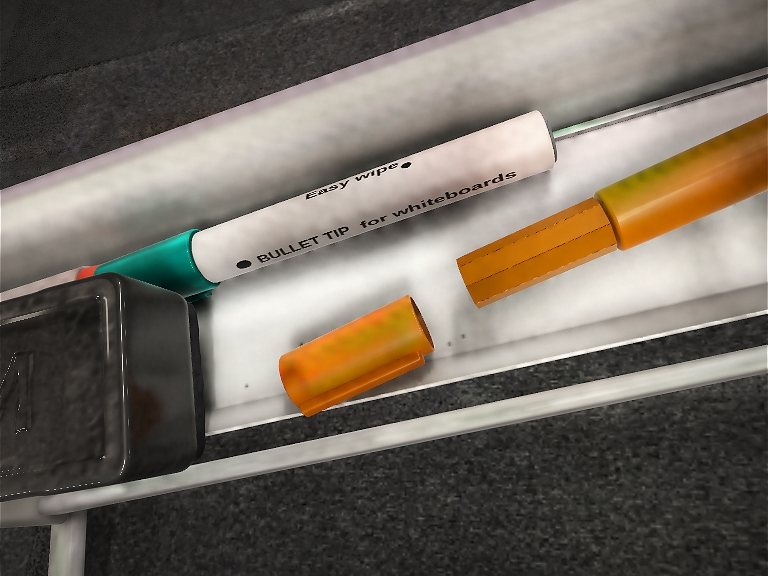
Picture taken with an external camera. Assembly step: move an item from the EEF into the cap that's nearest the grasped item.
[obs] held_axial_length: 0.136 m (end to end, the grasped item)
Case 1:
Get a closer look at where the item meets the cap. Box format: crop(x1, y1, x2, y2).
crop(380, 90, 670, 380)
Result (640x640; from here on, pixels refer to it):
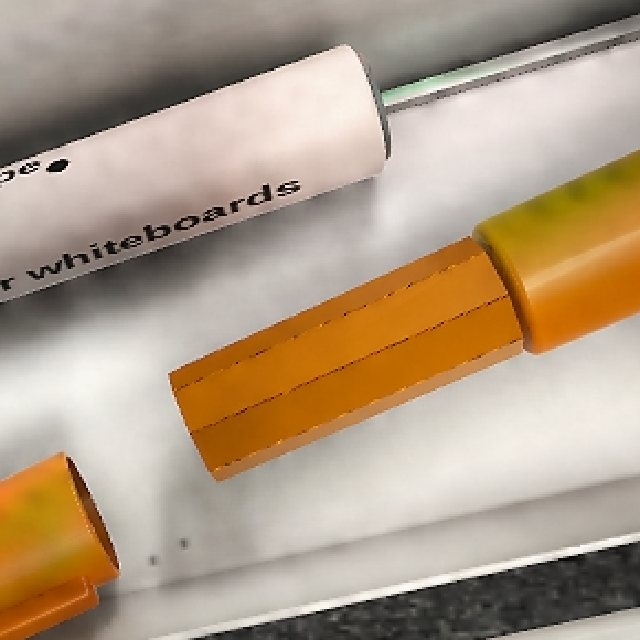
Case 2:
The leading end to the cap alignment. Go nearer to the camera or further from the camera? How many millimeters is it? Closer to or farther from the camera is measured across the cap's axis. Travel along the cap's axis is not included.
Hard to tell from this view: somewhere between 7.0 mm nearer and 6.0 mm further. A closer look or another angle would help.
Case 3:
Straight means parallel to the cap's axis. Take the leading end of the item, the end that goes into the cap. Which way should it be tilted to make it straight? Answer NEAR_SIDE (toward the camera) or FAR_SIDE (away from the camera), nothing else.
NEAR_SIDE
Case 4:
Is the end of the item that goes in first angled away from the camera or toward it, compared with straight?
away
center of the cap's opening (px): (92, 512)
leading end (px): (193, 427)
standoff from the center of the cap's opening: 14.7 mm
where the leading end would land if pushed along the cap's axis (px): (76, 480)
